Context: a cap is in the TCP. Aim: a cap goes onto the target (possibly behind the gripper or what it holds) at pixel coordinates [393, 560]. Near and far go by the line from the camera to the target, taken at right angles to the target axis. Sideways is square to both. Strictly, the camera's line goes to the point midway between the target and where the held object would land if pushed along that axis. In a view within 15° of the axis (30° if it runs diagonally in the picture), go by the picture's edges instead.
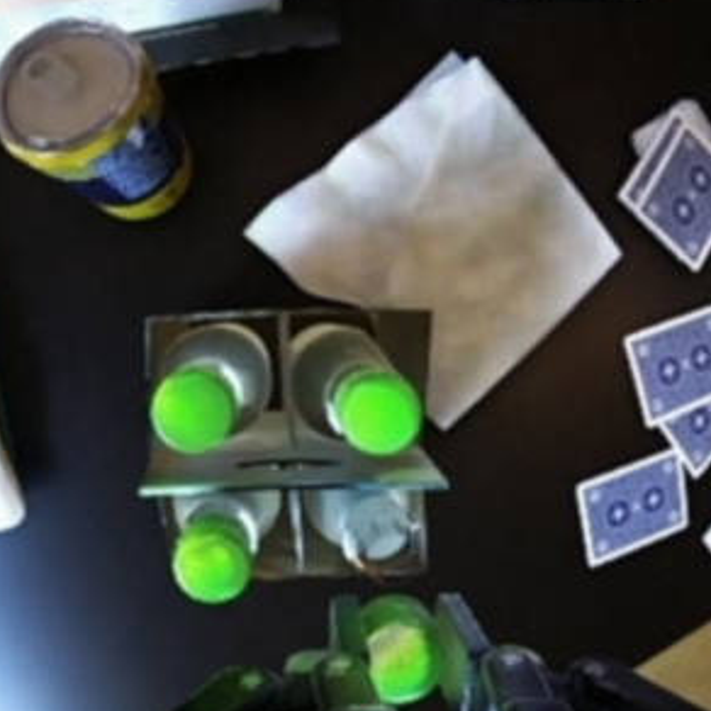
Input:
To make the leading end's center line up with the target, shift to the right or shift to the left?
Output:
Right
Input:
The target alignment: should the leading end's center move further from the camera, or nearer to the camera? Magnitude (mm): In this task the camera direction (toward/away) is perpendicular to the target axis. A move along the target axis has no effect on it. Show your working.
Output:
Leading end at (391, 635), target at (393, 560)
Gap along the axis ≈ 31.8 mm
Pushed straight on, it lands at (372, 587)
Its miss has a component of 16.6 px further from the camera
Scale that way ≈ 2.66 px/mm
Offset = 16.6 / 2.66 = 6.2 mm
Answer: Nearer, 6.2 mm
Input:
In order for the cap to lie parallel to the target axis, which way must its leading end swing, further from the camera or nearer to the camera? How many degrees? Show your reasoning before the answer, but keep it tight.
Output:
If it were straight, the cap would be seen about 33° from end-on
It's seen about 29° from end-on
Its back end leans 33 - 29 = 4° nearer to the camera, so its leading end points further from the camera
Answer: Nearer, 4°
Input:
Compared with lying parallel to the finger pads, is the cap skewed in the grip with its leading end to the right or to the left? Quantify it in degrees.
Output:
Left, 2°
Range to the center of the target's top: 20.0 cm
